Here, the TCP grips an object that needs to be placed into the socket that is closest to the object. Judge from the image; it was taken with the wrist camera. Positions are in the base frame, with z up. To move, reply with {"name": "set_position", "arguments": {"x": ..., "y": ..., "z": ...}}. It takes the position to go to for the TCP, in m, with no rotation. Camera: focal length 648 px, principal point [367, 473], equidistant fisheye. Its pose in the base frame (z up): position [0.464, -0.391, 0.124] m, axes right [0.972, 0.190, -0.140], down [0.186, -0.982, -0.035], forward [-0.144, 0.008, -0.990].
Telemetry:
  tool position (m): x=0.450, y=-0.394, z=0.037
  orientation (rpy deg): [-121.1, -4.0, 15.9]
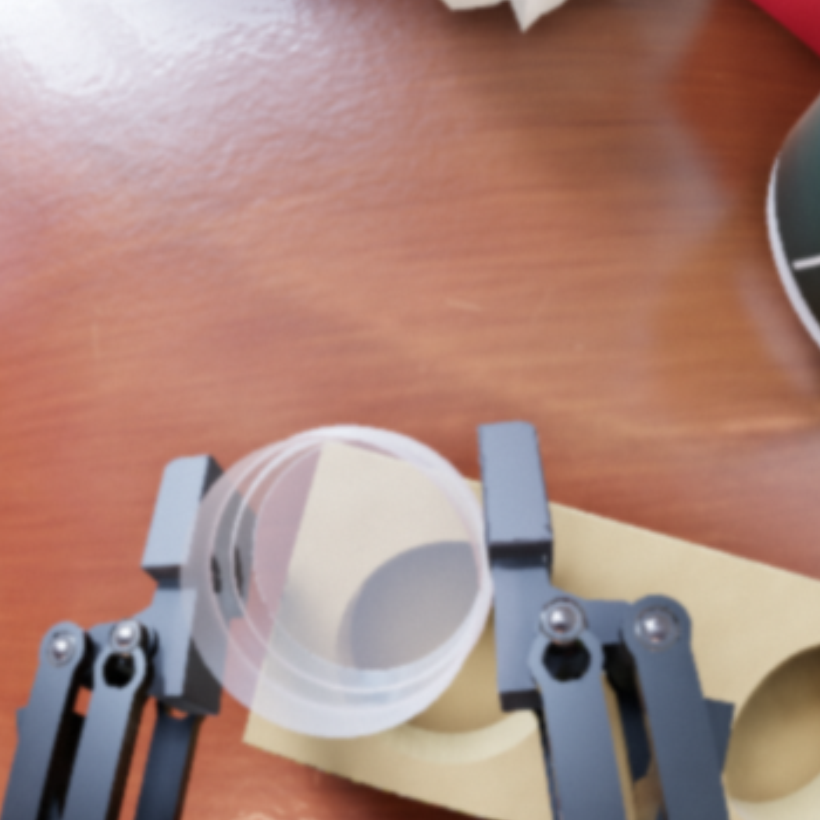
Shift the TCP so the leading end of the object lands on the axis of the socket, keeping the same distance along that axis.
{"name": "set_position", "arguments": {"x": 0.466, "y": -0.409, "z": 0.037}}
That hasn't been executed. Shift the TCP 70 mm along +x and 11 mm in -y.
{"name": "set_position", "arguments": {"x": 0.520, "y": -0.405, "z": 0.037}}
